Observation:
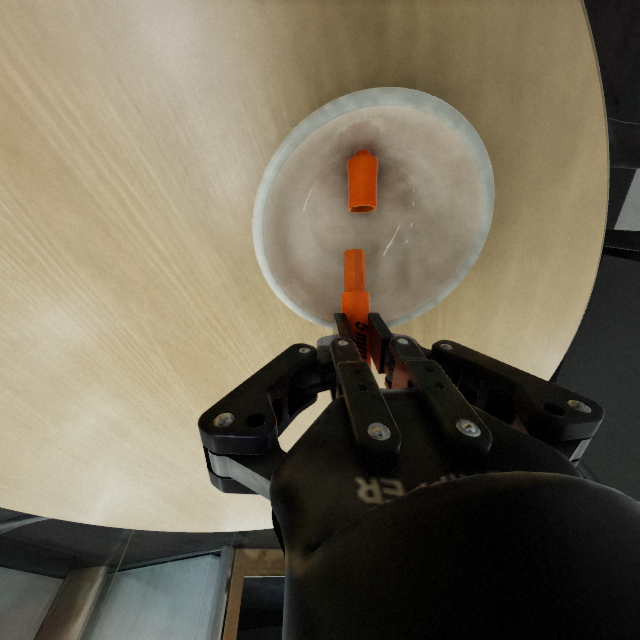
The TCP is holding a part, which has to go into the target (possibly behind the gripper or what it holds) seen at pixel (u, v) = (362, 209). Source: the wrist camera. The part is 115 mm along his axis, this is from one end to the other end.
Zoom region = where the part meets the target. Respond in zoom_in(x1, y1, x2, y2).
zoom_in(280, 190, 430, 340)
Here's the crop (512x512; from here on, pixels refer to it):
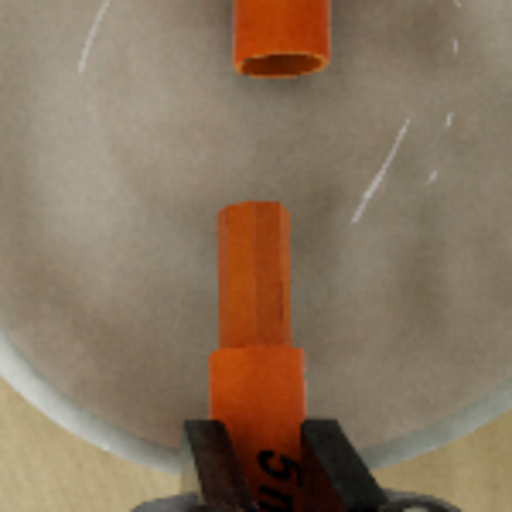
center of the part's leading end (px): (252, 212)
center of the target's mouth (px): (281, 65)
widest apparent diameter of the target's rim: 82 px
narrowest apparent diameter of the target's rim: 22 px
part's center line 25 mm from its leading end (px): (255, 342)
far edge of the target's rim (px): (280, 76)
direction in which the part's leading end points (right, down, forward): [-0.01, -1.00, 0.07]
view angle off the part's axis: 72.3°
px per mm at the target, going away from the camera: 1.5
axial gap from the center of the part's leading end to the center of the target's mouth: 25.7 mm
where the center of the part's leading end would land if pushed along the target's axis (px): (252, 70)
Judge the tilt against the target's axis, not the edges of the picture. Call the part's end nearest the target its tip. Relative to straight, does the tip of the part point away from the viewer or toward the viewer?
away
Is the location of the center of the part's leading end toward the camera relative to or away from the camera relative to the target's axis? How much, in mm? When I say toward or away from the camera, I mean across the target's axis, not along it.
Can't tell exactly from this view: somewhere between 4.0 mm toward and 6.0 mm away. A closer look or another angle would help.
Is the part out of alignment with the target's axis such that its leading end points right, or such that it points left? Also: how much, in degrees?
left, 1.4°
